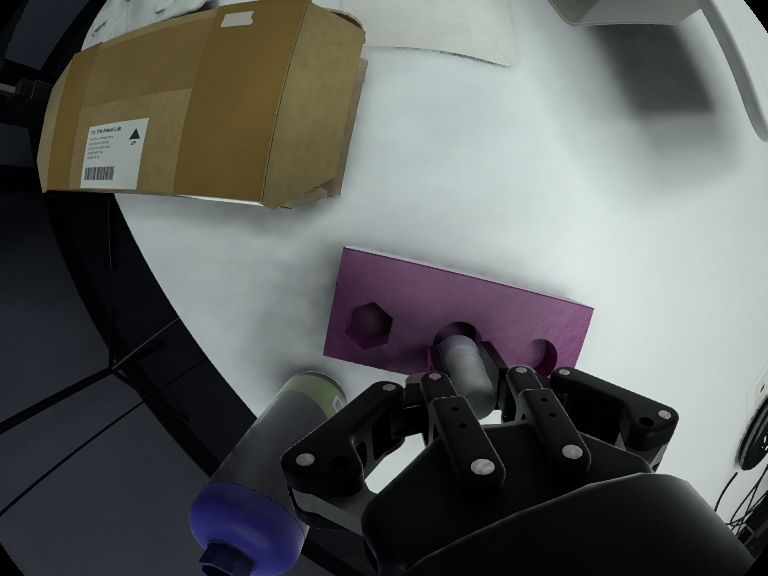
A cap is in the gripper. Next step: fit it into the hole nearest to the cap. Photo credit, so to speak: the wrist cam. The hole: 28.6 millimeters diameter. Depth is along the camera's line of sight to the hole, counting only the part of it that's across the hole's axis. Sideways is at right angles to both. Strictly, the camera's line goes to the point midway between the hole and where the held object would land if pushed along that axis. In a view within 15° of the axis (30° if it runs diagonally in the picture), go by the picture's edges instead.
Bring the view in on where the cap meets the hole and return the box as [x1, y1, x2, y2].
[370, 290, 500, 420]
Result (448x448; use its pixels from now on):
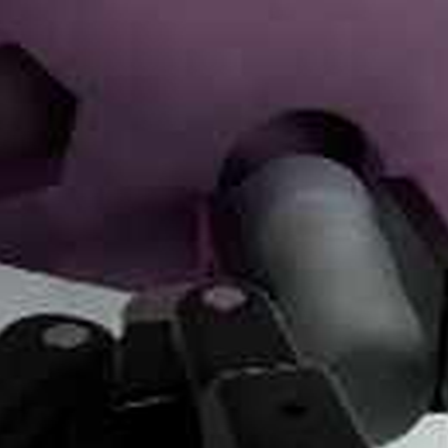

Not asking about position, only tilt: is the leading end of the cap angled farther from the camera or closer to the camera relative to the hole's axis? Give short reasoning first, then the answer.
If it were straight, the cap would be seen about 23° from end-on
It's seen about 27° from end-on
Its back end leans 27 - 23 = 4° farther from the camera, so its leading end points closer to the camera
Final answer: closer

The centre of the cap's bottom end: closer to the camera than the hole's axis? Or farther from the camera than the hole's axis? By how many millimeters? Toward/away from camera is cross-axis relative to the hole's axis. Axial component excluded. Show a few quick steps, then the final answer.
Leading end at (296, 224), hole at (303, 193)
Gap along the axis ≈ 1.0 mm
Pushed straight in, it lands at (295, 222)
Its miss has a component of 23.4 px farther from the camera
Scale that way ≈ 5.59 px/mm
Offset = 23.4 / 5.59 = 4.2 mm
Final answer: farther, 4.2 mm

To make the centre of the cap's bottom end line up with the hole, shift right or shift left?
right

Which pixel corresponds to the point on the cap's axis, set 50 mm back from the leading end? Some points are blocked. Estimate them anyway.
(365, 392)

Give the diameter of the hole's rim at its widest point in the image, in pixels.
175 px

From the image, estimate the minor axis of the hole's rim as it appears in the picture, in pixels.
160 px

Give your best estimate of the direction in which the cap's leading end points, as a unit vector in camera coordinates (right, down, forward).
[0.03, -0.22, 0.97]

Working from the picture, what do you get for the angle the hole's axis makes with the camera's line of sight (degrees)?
21°

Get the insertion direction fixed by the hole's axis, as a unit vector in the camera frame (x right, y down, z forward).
[0.06, -0.15, 0.99]

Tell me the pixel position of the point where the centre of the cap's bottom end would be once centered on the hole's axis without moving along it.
(304, 195)
